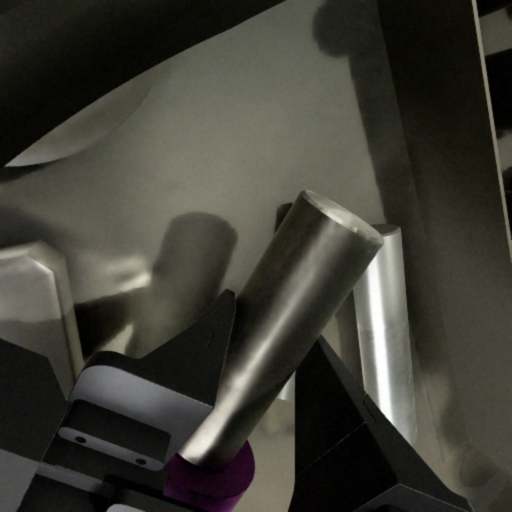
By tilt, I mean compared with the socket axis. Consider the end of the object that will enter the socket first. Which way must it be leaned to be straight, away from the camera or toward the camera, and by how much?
Toward the camera, 4°
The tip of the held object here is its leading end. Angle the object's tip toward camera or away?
toward
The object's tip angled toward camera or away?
away
